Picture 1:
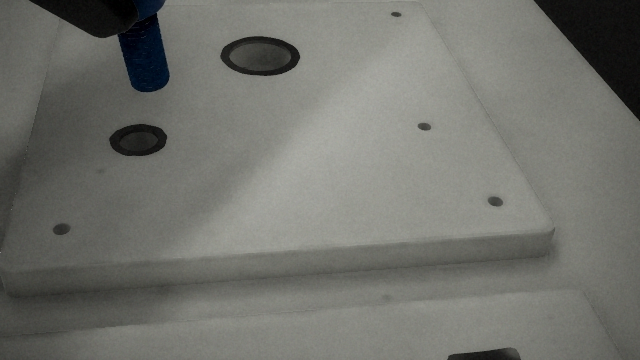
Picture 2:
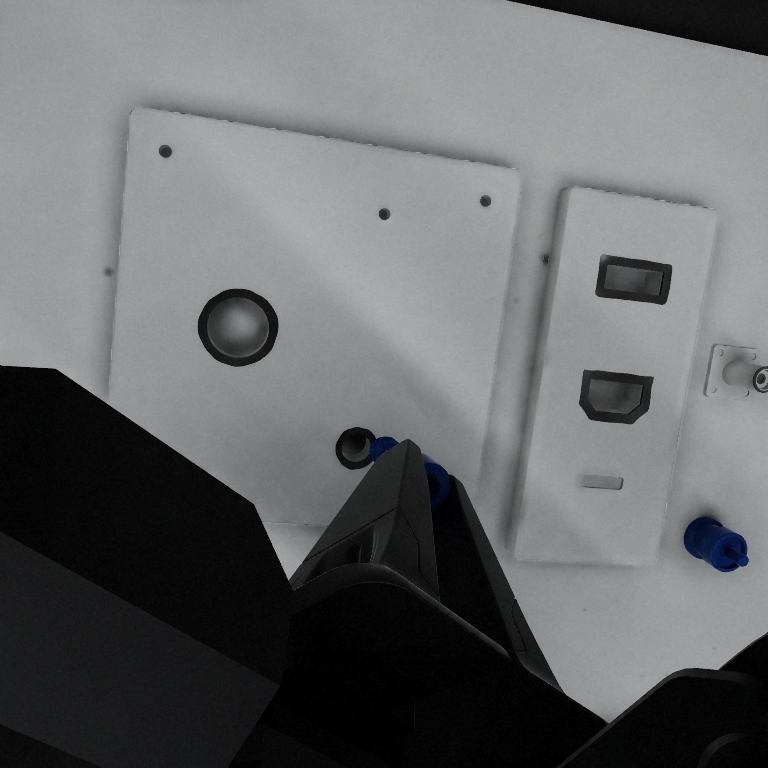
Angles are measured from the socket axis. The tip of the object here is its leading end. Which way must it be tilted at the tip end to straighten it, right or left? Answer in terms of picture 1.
left
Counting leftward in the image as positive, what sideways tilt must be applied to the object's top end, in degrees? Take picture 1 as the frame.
-5°
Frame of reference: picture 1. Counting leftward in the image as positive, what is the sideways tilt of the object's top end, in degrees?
5°
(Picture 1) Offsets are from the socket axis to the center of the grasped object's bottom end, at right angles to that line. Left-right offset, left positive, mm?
-4.0 mm
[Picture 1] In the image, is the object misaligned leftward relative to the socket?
No
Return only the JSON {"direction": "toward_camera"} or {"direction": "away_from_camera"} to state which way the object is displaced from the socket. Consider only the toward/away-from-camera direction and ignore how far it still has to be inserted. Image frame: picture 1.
{"direction": "toward_camera"}
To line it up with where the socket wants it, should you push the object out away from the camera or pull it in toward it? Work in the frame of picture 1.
Push out
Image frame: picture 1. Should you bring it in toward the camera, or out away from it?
Out away from it
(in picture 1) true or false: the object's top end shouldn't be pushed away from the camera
false
